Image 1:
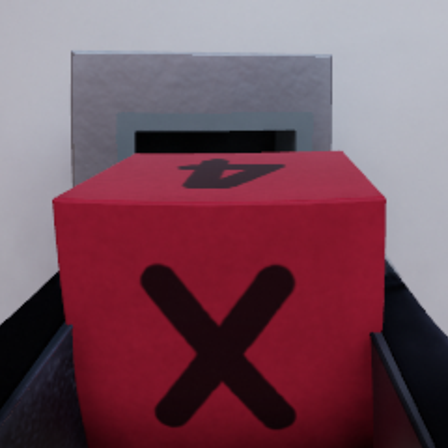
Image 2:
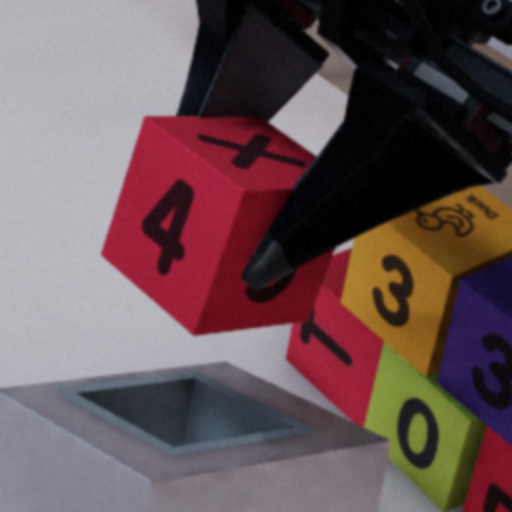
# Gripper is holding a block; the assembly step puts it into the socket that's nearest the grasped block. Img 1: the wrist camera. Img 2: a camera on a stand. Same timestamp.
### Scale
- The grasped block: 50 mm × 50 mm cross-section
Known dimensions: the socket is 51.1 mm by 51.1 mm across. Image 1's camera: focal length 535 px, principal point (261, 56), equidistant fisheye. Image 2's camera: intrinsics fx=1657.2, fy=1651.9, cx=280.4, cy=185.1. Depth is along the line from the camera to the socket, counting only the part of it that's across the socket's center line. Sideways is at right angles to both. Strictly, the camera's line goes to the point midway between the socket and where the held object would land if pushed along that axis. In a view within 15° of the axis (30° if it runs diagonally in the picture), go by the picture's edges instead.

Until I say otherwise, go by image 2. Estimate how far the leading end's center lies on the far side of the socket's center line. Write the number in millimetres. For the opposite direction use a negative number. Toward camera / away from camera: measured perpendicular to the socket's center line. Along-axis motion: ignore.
-0.3

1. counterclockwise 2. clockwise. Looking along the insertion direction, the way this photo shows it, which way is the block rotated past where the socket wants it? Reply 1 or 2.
1

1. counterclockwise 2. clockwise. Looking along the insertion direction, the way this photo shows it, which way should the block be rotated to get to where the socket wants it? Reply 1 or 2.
2

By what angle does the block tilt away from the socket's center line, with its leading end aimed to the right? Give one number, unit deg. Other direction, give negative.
-10

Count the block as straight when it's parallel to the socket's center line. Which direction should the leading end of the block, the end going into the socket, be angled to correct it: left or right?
right

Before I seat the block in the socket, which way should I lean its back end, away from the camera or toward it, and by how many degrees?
Away from the camera, by 11 degrees.

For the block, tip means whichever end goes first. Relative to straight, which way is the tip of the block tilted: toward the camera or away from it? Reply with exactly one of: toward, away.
away
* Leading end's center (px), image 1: (240, 253)
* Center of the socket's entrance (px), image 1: (217, 210)
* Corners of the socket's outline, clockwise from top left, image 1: (134, 131), (296, 129), (293, 278), (139, 287)
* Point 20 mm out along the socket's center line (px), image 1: (227, 227)
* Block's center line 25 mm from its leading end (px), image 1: (232, 293)
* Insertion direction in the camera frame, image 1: [-0.23, 0.04, 0.97]
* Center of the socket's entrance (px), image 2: (184, 410)
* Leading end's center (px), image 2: (204, 288)
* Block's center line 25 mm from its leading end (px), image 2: (227, 220)
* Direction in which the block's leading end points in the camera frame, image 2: [-0.31, 0.88, 0.35]
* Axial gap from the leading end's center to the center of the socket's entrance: 41.6 mm
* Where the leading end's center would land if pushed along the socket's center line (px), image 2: (186, 410)
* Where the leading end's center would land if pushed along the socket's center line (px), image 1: (215, 211)

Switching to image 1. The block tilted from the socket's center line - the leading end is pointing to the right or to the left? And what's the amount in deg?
13° right
